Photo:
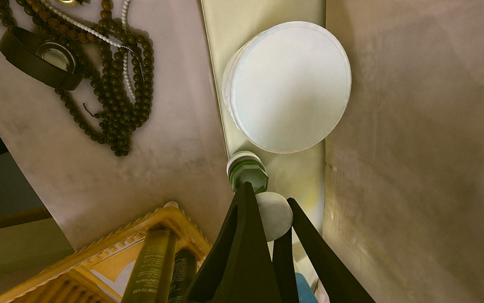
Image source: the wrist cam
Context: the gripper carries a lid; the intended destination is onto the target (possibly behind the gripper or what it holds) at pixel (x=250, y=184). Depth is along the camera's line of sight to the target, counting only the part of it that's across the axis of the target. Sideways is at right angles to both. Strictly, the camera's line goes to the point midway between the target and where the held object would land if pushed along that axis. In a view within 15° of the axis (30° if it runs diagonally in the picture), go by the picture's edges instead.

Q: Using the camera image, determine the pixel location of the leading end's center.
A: (263,212)
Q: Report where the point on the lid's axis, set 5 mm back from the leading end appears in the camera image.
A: (266,218)
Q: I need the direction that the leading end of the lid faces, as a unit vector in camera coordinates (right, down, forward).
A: [-0.16, -0.41, 0.90]
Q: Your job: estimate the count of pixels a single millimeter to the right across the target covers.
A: 1.4
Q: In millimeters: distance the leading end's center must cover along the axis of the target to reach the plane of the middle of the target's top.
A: 23.5 mm
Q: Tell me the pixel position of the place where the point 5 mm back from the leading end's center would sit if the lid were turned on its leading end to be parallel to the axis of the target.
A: (266,218)
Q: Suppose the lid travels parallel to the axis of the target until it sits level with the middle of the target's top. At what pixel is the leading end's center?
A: (255,192)
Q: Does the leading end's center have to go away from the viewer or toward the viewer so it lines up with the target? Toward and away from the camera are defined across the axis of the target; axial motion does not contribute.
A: Toward
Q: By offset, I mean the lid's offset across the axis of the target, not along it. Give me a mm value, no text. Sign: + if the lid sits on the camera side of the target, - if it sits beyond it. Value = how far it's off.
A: -7.7
